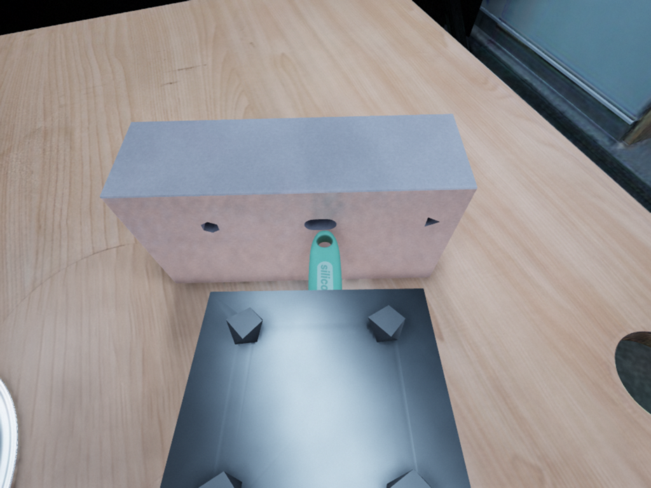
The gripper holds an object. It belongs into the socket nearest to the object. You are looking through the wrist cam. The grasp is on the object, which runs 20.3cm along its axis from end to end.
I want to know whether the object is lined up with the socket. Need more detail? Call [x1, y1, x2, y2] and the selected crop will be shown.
[270, 200, 380, 310]
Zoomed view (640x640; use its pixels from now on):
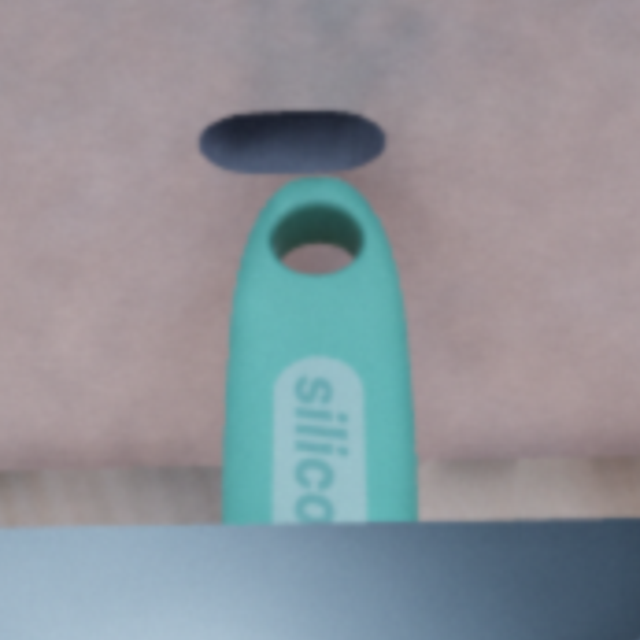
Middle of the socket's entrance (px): (292, 143)
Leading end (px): (316, 185)
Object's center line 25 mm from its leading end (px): (319, 433)
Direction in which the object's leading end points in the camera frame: [-0.01, -0.79, 0.61]
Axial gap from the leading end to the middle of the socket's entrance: 2.6 mm
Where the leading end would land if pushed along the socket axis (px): (316, 160)
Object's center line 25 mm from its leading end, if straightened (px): (322, 448)
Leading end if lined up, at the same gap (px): (292, 168)
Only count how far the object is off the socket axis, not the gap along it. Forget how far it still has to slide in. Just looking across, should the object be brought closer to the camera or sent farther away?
closer
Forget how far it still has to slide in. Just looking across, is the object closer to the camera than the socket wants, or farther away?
farther away
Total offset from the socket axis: 3.3 mm
